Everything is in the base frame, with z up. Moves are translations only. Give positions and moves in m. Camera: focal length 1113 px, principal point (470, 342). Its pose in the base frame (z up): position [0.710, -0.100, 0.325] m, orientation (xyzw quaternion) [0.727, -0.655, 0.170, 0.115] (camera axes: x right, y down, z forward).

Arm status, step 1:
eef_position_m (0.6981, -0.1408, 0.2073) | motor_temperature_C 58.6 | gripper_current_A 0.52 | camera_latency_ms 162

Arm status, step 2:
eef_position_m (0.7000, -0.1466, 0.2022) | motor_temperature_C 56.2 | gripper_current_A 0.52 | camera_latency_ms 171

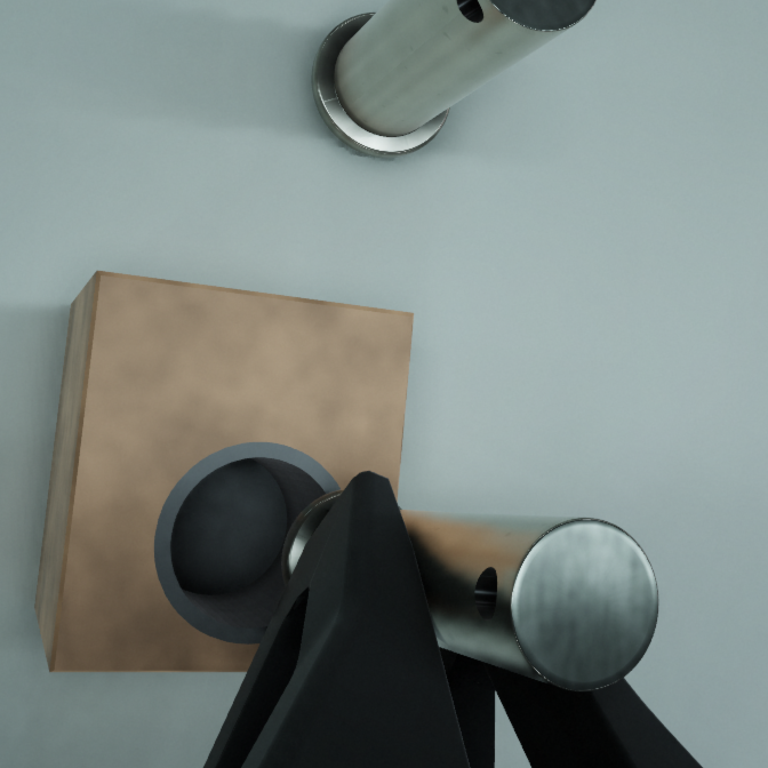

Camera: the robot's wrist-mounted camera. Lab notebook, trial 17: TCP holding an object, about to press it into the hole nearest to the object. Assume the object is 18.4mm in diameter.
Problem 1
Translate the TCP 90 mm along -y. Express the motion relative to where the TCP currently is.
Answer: (0.0000, -0.0900, 0.0000)
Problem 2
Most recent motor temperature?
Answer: 56.2 C
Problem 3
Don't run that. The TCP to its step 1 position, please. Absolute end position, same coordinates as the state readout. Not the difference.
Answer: (0.6981, -0.1408, 0.2073)
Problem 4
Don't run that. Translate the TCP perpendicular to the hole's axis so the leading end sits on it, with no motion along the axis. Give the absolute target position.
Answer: (0.7016, -0.1346, 0.2022)
